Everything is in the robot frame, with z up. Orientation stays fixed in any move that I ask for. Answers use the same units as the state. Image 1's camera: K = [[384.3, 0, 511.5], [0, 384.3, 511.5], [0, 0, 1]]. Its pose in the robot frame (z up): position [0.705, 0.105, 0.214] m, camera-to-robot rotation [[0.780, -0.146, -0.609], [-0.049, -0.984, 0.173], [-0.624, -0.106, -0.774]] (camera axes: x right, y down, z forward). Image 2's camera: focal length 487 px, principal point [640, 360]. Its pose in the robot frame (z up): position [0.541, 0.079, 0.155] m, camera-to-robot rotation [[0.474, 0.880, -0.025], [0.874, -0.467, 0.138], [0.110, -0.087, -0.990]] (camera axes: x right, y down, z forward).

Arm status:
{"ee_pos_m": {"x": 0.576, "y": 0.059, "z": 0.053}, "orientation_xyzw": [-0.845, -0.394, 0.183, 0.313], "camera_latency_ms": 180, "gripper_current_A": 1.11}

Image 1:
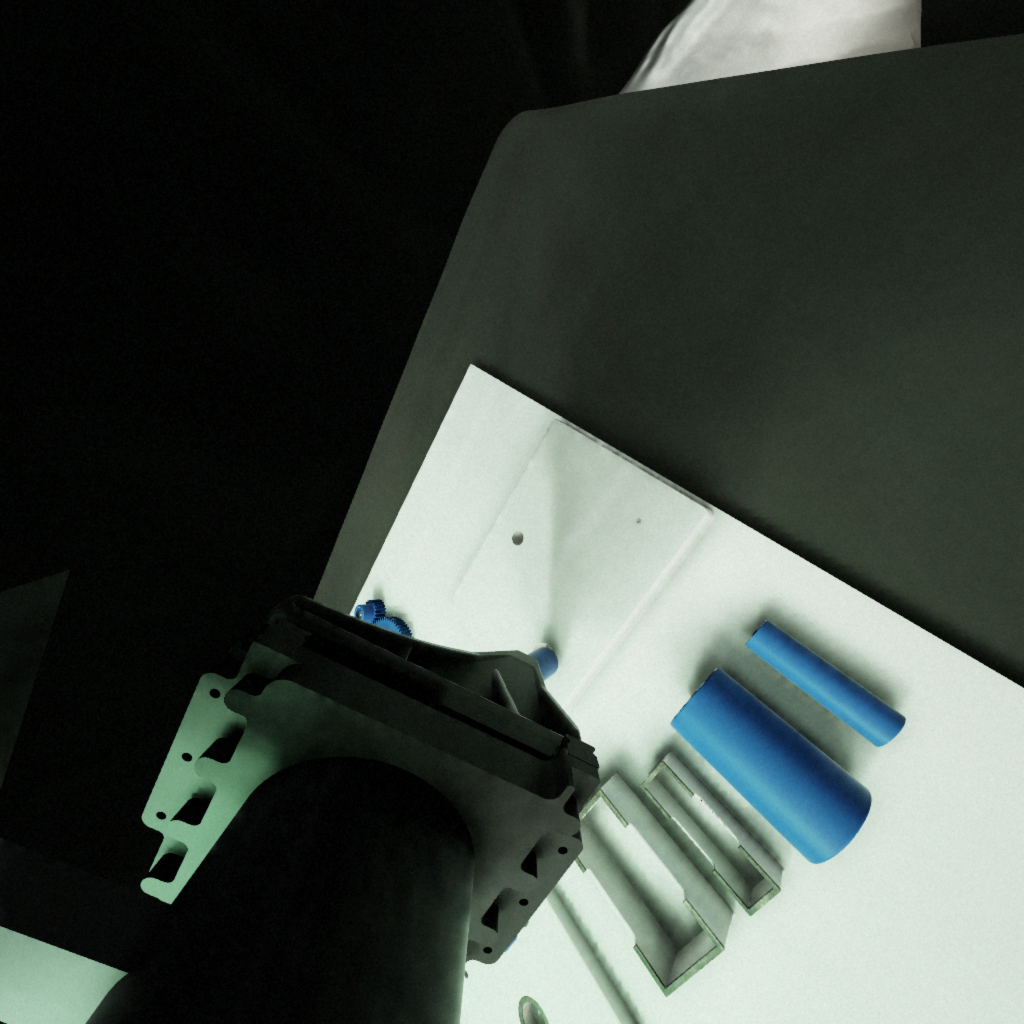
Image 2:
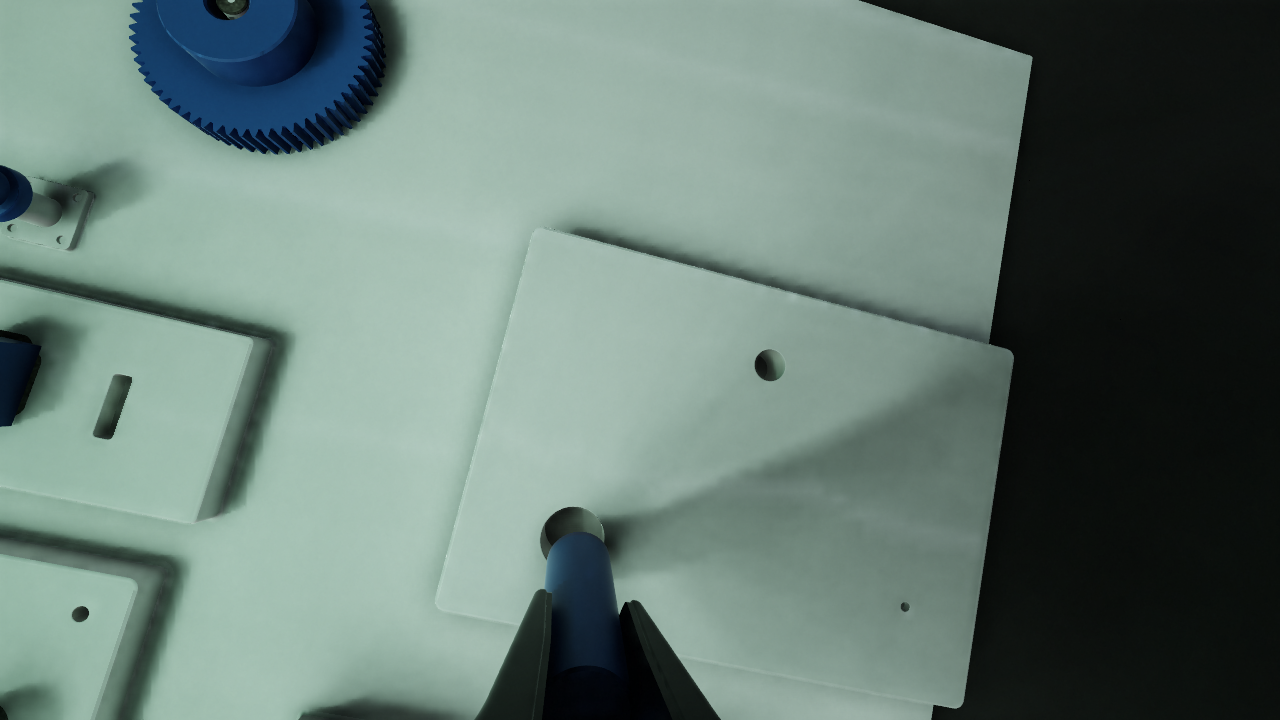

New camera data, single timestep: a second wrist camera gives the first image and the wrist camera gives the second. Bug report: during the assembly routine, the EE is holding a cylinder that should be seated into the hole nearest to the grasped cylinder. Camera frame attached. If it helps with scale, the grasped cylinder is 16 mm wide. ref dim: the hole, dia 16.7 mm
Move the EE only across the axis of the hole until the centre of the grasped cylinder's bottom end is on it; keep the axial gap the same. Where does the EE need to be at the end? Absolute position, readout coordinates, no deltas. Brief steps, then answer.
Now at {"x": 0.576, "y": 0.059, "z": 0.053}
Move by {"x": -0.004, "y": 0.000, "z": 0.000}
x: 0.576 - 0.004 = 0.572
y: 0.059 + 0.000 = 0.059
z: 0.053 + 0.000 = 0.053
Answer: {"x": 0.572, "y": 0.059, "z": 0.053}
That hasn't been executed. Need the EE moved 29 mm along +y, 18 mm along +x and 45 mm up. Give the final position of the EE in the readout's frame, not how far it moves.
{"x": 0.594, "y": 0.088, "z": 0.098}
